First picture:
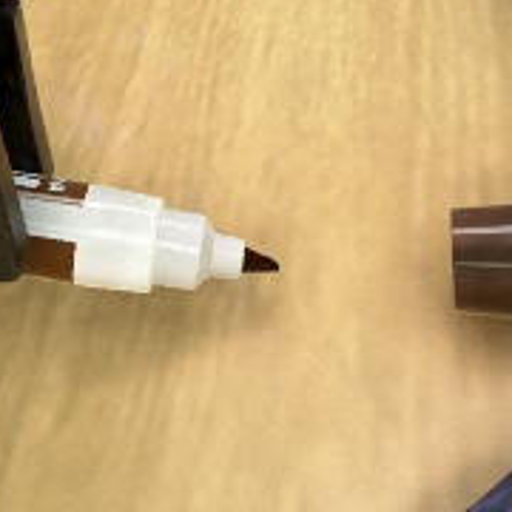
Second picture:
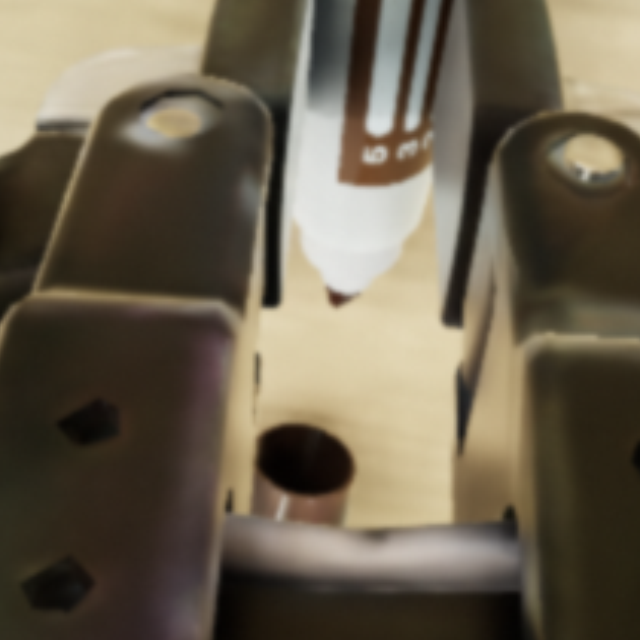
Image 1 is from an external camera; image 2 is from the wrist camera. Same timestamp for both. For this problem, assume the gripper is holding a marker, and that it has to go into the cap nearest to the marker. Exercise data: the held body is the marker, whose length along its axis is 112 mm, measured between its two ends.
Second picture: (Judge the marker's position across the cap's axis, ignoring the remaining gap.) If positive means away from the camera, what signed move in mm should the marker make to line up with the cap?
-3.0 mm
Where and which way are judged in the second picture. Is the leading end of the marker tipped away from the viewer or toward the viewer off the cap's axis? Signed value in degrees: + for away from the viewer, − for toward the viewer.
+18.5
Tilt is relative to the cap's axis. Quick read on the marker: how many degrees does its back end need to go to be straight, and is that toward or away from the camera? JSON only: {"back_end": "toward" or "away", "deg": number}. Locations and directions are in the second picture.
{"back_end": "away", "deg": 18.5}
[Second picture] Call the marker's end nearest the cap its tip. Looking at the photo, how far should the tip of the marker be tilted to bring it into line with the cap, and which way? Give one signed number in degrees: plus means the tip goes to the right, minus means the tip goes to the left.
-4.8°
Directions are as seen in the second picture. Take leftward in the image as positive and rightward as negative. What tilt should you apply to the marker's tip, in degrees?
4.8°
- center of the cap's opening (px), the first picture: (452, 259)
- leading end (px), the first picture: (280, 266)
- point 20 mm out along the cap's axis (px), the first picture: (317, 256)
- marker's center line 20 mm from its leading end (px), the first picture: (160, 246)
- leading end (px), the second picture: (346, 301)
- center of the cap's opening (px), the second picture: (303, 459)
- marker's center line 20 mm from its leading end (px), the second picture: (358, 202)
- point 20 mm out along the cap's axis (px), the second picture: (331, 352)
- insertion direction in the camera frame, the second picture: [-0.25, 0.75, 0.62]
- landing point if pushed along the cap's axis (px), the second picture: (308, 445)
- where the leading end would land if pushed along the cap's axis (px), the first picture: (453, 271)
